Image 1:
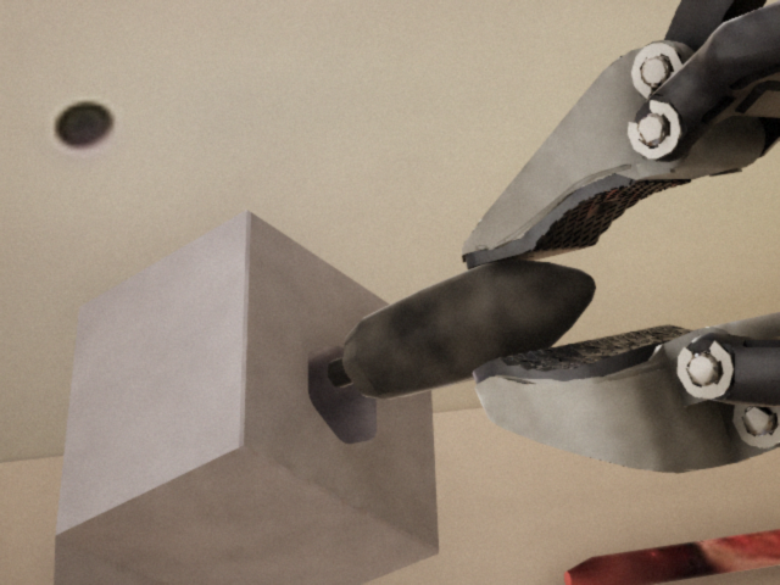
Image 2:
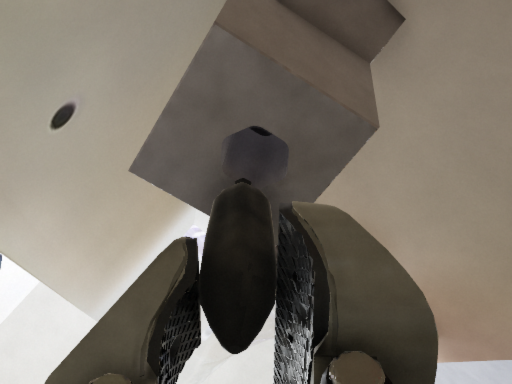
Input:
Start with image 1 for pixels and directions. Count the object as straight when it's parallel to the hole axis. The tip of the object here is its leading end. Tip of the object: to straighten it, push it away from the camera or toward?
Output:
Toward
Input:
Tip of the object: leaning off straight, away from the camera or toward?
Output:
Away
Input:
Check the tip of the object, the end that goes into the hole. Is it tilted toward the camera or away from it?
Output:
Away from it
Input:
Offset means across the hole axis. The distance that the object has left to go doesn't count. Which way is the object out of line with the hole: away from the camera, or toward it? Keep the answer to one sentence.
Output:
It is out of line toward the camera.
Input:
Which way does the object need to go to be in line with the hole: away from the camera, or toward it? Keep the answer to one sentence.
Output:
It needs to go away from the camera.
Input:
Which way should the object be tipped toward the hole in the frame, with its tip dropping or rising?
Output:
dropping
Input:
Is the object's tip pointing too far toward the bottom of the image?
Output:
No
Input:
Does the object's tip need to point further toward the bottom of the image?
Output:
Yes
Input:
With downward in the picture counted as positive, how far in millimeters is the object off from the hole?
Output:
-4 mm
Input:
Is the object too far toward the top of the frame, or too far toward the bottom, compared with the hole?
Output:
Too far toward the top
